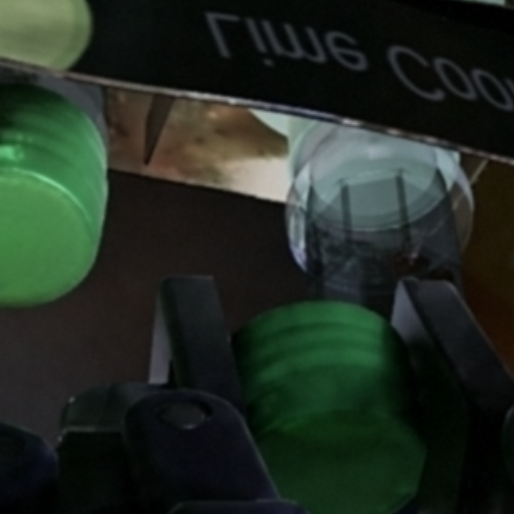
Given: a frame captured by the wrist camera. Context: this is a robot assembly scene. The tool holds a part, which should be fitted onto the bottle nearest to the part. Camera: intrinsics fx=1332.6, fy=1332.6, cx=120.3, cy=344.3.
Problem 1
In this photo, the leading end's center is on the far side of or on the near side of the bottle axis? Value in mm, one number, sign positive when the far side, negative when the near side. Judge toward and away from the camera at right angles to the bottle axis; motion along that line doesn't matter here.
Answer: 1
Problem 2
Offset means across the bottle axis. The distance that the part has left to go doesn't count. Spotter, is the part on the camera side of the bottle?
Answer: No
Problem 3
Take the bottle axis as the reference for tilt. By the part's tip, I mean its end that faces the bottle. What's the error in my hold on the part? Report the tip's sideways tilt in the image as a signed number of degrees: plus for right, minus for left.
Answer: -5°
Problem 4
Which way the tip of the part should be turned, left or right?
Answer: It should be turned to the right.
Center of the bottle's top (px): (387, 300)
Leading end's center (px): (307, 369)
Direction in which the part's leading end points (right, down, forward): [-0.03, -0.72, 0.70]
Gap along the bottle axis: 10 mm
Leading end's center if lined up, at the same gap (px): (394, 357)
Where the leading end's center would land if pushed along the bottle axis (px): (304, 313)
